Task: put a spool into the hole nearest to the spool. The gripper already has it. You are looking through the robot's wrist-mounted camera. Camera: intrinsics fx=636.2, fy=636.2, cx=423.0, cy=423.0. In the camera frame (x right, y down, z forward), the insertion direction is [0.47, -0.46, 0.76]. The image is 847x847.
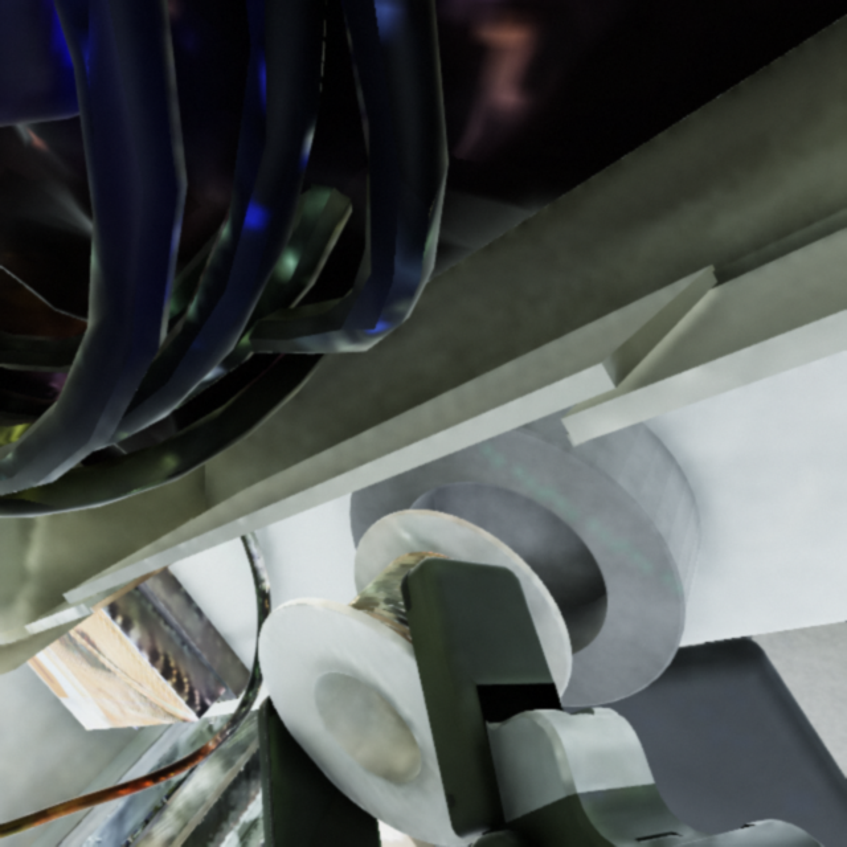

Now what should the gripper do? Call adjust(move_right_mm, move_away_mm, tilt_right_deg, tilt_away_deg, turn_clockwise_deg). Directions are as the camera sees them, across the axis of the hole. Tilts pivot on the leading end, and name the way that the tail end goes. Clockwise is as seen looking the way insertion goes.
adjust(3.1, 4.8, 6, 0, 0)
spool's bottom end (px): (455, 615)
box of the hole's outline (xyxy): [401, 482, 607, 659]
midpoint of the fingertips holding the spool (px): (370, 625)
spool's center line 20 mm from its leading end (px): (401, 683)
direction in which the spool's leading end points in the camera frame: [0.54, -0.40, 0.74]
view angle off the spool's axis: 51.9°
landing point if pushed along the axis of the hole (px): (492, 556)
